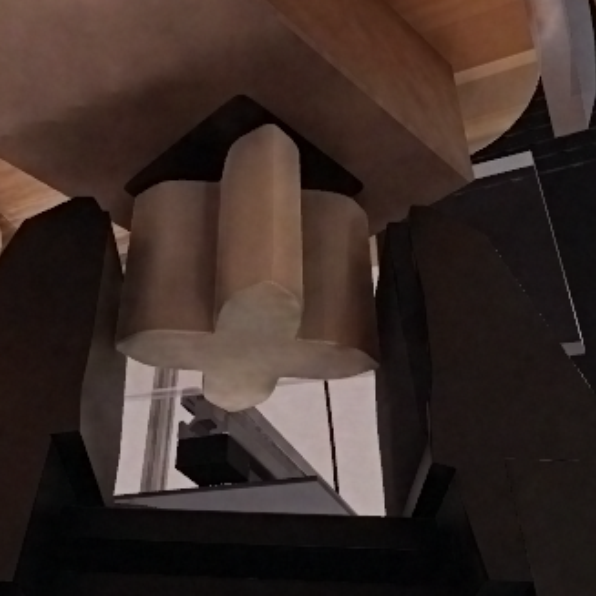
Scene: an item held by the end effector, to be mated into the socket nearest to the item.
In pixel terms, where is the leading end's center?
(251, 206)
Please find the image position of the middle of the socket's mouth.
(241, 187)
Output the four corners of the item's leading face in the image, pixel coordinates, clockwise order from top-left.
(130, 197), (271, 118), (371, 215), (235, 274)
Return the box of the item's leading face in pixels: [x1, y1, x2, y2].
[130, 118, 371, 274]
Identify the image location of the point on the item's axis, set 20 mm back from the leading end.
(248, 326)
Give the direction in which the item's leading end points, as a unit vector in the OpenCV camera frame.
[0.05, -0.81, 0.58]
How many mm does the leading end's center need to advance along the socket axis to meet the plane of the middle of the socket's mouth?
2.2 mm
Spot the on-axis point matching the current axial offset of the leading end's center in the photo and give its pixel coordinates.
(241, 199)
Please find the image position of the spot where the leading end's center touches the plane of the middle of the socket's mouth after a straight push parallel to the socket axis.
(251, 195)
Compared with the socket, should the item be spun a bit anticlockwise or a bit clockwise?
anticlockwise
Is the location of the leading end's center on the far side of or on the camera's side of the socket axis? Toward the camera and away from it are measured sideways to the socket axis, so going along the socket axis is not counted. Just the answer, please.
Far side
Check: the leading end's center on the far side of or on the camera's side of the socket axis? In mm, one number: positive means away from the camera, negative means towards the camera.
1.5
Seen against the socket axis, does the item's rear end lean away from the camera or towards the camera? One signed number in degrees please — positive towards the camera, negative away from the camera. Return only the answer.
-1
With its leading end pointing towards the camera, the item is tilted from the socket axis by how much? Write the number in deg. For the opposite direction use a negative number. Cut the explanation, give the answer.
1
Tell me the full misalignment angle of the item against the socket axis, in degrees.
1°
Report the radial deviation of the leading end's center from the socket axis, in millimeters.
2.1 mm
